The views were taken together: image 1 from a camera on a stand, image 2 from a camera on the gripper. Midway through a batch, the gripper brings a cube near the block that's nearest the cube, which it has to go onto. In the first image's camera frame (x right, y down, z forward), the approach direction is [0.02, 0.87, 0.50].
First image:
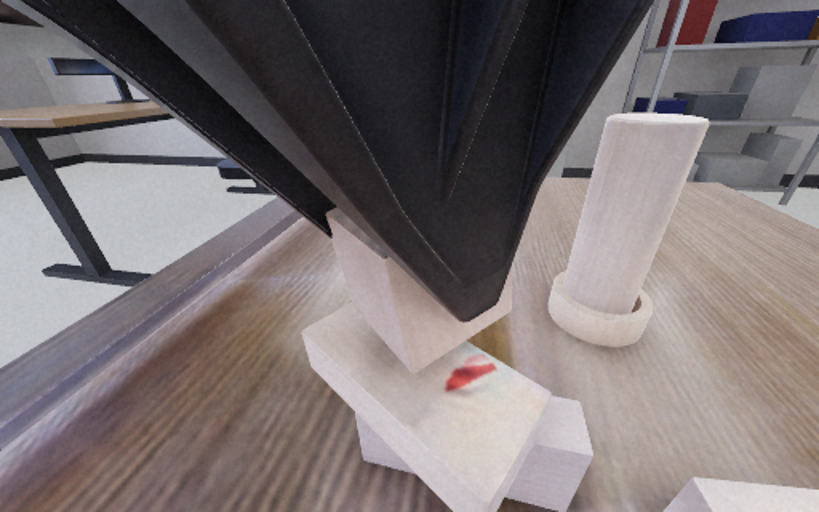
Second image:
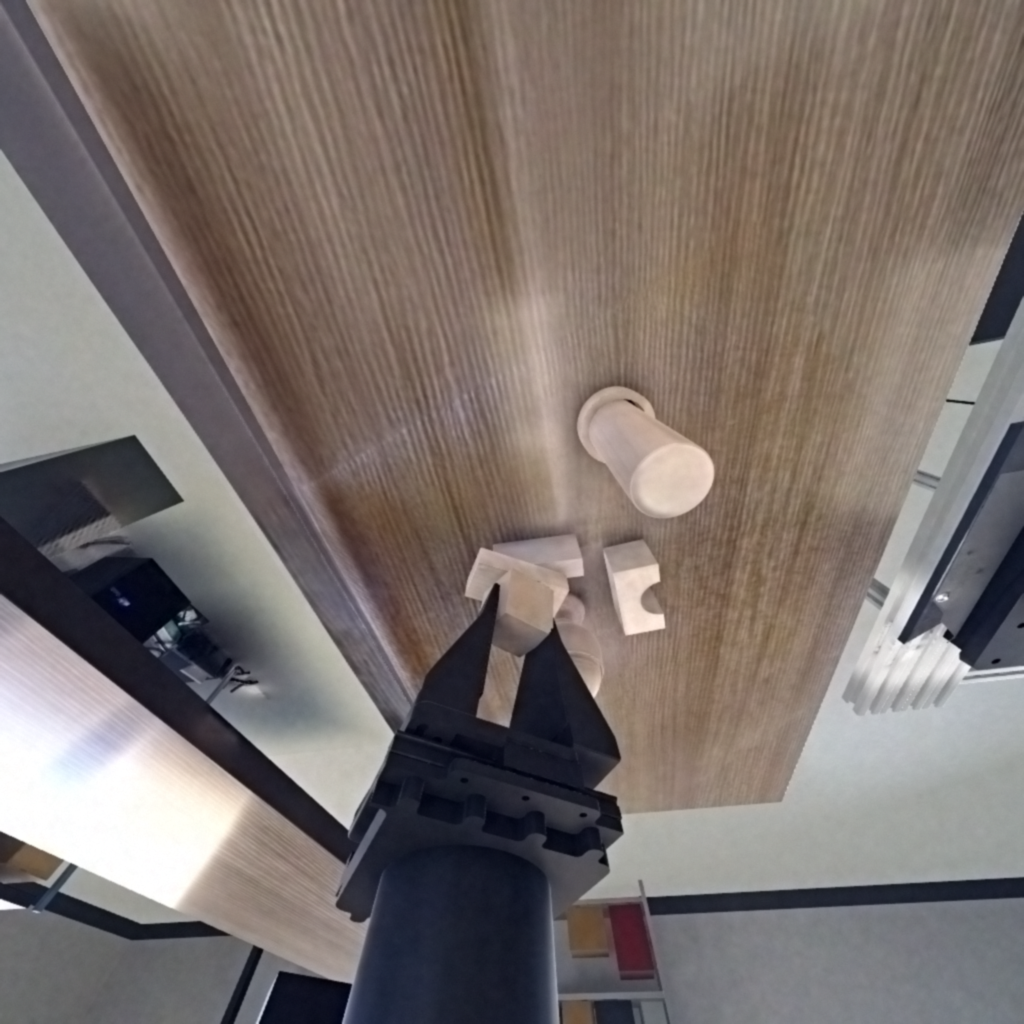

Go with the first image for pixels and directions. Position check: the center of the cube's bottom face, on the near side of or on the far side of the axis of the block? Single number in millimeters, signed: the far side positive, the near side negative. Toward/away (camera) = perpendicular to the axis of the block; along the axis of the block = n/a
8.7
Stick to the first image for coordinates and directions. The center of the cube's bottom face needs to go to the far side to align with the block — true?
No
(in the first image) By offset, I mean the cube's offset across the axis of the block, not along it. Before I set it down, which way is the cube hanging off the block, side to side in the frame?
Right
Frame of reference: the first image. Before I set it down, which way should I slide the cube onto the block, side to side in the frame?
Left
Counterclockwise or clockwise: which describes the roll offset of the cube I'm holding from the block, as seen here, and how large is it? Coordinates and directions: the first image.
Clockwise, 12°.
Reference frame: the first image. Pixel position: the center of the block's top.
(413, 358)
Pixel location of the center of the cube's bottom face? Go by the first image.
(428, 309)
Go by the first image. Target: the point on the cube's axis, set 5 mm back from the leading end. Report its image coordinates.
(425, 294)
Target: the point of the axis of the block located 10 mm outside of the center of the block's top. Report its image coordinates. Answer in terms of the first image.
(412, 327)
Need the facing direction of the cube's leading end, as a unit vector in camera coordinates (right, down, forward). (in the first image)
[0.18, 0.83, 0.54]
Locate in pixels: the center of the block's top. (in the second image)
(517, 593)
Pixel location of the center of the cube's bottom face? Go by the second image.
(518, 591)
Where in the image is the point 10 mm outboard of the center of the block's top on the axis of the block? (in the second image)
(517, 605)
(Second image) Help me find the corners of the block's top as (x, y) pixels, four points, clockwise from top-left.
(478, 561), (571, 590), (552, 621), (464, 596)
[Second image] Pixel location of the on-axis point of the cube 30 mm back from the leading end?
(511, 635)
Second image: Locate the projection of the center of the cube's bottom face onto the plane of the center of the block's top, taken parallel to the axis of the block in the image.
(518, 581)
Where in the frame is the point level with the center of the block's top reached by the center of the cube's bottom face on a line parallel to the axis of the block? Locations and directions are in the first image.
(427, 333)
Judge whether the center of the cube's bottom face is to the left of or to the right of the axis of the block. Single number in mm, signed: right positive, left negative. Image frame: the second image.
0.6
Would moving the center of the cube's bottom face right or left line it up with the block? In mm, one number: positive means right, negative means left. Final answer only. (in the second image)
-0.6
